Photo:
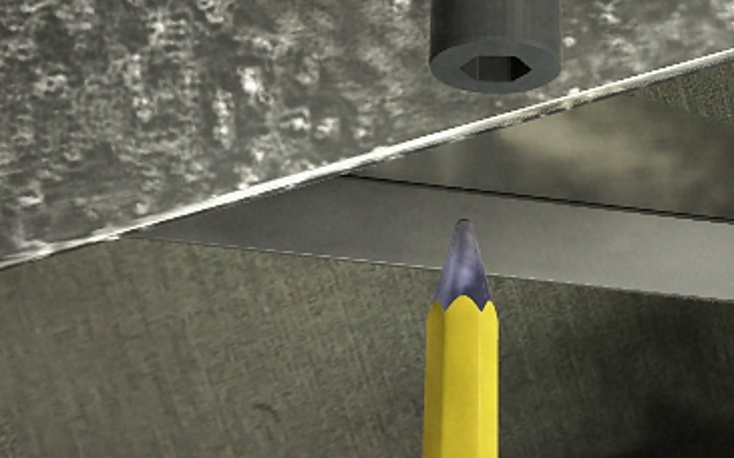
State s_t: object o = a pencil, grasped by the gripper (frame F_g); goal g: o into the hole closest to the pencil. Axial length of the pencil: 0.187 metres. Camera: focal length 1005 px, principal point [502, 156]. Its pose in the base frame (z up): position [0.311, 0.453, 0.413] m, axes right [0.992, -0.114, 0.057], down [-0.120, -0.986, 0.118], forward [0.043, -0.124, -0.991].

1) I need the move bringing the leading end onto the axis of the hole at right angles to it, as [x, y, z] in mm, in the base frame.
[3.4, -1.9, -3.0]

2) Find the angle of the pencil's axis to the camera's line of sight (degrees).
68°

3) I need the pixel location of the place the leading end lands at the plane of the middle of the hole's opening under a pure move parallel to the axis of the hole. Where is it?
[467, 57]

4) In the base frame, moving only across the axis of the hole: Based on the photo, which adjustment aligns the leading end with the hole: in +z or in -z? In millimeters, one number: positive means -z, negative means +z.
3.0

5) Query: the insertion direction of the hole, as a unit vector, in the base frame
[0.13, 0.89, -0.43]

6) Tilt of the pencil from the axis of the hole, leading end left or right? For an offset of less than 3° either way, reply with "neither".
neither

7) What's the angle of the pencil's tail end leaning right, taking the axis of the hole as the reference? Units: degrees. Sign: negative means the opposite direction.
0

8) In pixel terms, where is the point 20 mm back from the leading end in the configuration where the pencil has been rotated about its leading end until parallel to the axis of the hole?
[461, 401]

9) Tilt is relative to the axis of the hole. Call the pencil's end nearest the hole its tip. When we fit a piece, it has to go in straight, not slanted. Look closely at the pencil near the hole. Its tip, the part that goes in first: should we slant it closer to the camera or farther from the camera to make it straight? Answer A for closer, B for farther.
A

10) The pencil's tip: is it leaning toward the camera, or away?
away

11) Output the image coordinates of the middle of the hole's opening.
[495, 69]

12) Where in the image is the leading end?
[464, 220]

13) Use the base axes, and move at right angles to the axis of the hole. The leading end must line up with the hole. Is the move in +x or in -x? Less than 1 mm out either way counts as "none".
+x

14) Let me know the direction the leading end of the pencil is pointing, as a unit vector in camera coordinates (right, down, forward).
[0.00, -0.90, 0.44]

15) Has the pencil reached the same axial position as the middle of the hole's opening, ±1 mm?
No

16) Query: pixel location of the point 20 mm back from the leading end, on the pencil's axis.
[461, 397]

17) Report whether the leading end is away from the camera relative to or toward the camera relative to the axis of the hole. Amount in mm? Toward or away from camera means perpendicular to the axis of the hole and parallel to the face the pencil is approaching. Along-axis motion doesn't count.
Toward, 3.4 mm

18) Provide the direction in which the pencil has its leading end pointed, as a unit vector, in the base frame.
[0.13, 0.83, -0.54]
